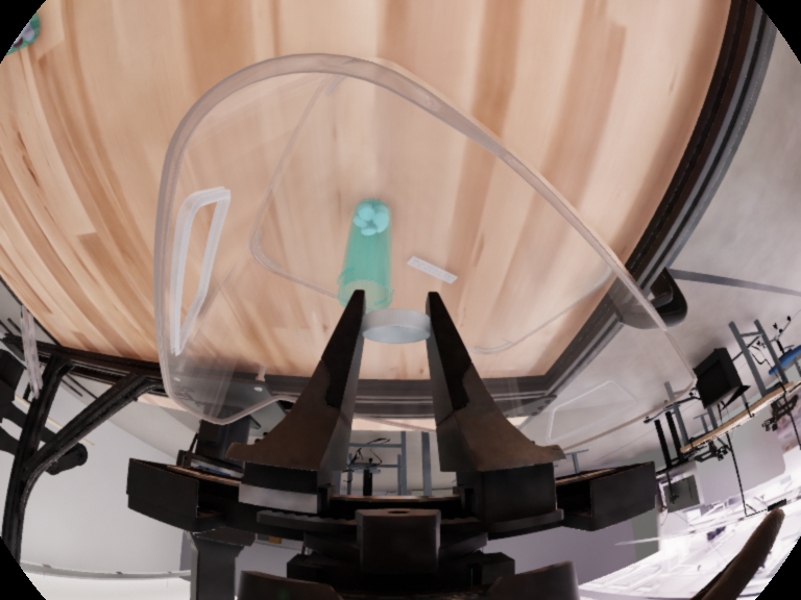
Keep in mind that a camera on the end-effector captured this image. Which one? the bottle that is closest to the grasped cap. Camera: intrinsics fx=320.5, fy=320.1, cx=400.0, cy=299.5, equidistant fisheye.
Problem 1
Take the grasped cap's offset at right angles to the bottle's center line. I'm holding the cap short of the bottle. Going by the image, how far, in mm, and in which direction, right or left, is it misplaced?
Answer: 13 mm, right
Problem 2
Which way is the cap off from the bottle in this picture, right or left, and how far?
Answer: Right, 13 mm
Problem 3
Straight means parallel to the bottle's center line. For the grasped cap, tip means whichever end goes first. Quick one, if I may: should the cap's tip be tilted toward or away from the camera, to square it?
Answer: Away
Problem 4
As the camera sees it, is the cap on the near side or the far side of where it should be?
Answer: the near side
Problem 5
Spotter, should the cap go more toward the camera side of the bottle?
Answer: No
